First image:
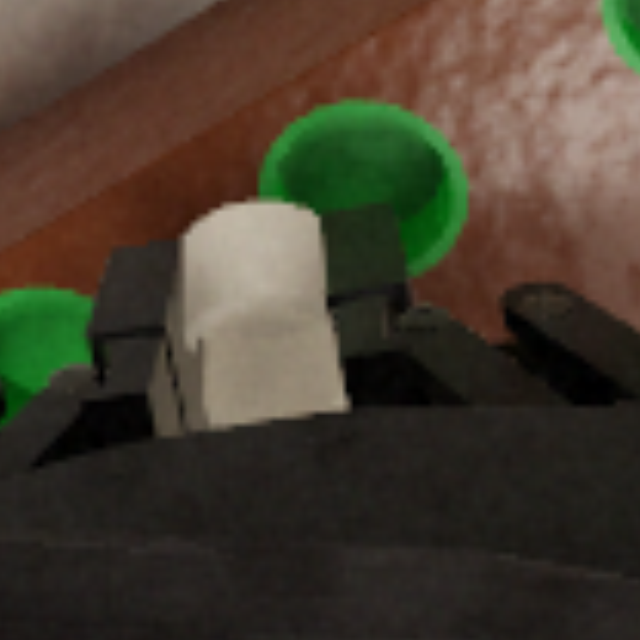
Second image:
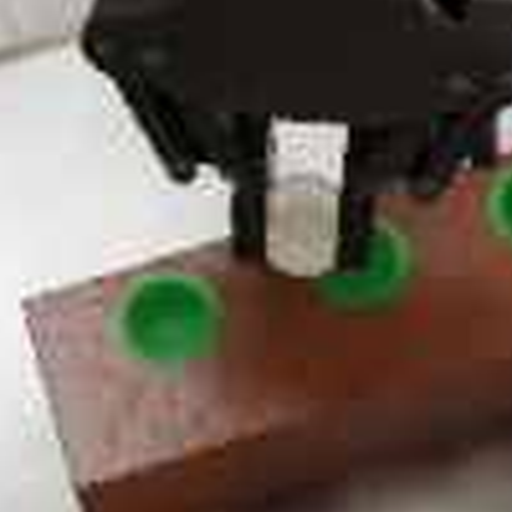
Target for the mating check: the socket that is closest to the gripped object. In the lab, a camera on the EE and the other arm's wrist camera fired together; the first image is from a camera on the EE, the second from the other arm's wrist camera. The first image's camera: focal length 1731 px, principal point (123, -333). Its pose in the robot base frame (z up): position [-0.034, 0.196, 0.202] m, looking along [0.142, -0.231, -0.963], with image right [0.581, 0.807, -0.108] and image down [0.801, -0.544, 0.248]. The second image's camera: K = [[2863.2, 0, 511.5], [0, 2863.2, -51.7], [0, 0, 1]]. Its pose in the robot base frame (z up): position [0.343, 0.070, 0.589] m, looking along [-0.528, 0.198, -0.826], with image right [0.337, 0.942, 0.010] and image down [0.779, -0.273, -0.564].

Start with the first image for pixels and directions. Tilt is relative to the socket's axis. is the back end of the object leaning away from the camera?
yes

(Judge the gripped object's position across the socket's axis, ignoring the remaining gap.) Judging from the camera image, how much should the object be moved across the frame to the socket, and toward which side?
10.7 mm toward the right

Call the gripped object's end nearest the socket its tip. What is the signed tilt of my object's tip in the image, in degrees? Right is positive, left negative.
-5°
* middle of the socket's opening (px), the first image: (362, 195)
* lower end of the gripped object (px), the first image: (261, 266)
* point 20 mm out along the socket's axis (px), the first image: (368, 307)
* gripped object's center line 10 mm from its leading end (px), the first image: (266, 338)
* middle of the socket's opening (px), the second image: (356, 260)
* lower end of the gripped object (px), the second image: (304, 235)
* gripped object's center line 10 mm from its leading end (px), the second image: (303, 220)
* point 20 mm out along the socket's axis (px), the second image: (353, 215)
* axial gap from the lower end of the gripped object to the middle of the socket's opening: 10.4 mm
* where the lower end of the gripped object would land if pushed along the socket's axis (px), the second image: (306, 258)
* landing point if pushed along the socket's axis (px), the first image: (263, 211)
